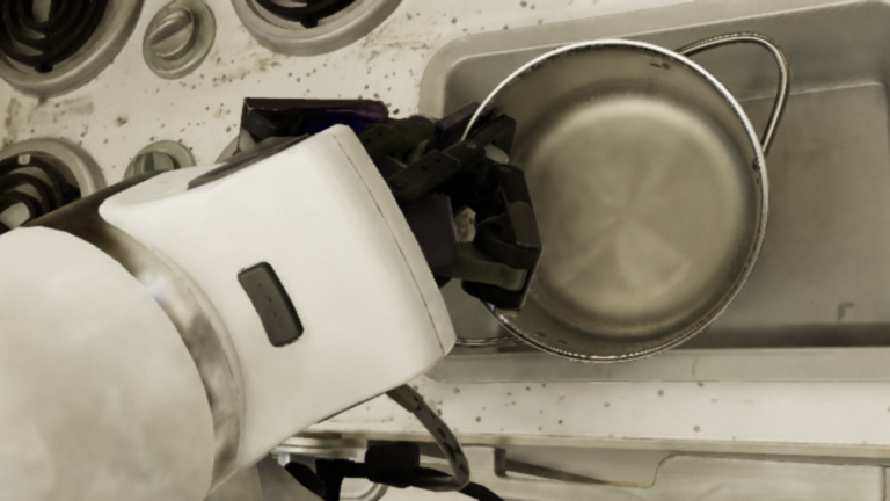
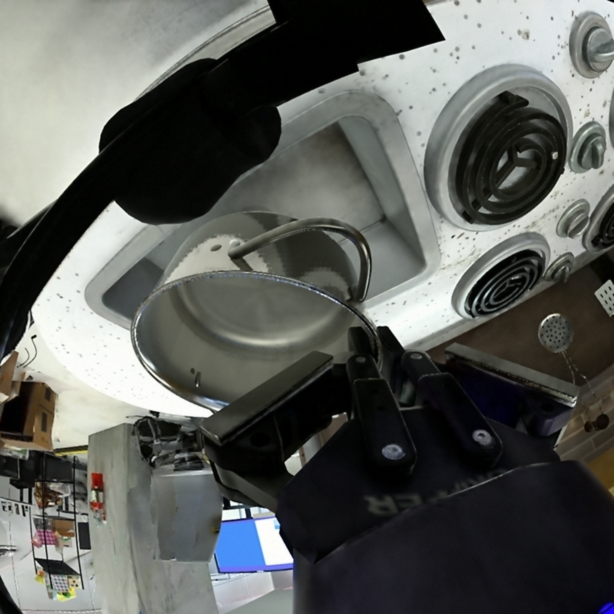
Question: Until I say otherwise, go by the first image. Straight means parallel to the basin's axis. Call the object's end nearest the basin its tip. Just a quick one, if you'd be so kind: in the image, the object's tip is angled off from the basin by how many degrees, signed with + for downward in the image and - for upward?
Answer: -12°
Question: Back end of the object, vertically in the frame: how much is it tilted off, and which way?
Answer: 12°, down
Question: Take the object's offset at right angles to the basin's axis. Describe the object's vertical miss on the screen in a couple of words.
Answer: Too far down
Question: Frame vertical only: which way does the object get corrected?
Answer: Toward the top
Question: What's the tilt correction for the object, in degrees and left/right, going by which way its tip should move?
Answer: 5° right
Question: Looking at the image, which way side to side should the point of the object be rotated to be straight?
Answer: Right
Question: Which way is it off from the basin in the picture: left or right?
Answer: Left
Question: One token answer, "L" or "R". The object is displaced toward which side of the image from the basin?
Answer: L
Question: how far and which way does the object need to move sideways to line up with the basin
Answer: 9.6 mm right
